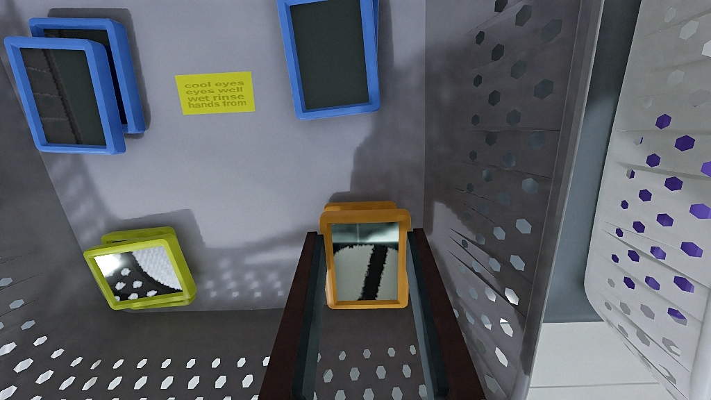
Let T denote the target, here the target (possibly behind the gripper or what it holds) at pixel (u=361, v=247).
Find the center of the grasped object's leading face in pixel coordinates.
[365, 257]
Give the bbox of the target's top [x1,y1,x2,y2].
[322, 203, 397, 287]
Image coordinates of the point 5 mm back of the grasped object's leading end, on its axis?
[366, 263]
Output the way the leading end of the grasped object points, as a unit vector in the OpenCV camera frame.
[0.03, -0.34, 0.94]
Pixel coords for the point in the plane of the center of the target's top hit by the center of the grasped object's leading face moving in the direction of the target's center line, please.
[364, 239]
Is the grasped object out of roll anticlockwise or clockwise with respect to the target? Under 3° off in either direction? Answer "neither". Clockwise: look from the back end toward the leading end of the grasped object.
neither
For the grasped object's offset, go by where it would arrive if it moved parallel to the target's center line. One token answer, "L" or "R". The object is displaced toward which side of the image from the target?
R
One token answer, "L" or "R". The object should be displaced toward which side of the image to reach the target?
L
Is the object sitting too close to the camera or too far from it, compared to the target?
Too close
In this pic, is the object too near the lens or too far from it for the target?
Too near
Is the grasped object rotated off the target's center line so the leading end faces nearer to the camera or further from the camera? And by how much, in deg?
Nearer, 4°
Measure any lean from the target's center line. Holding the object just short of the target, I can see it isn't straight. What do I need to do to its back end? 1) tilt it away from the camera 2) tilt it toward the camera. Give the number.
2
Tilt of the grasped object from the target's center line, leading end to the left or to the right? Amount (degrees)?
Right, 1°
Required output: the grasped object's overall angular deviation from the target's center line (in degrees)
4°
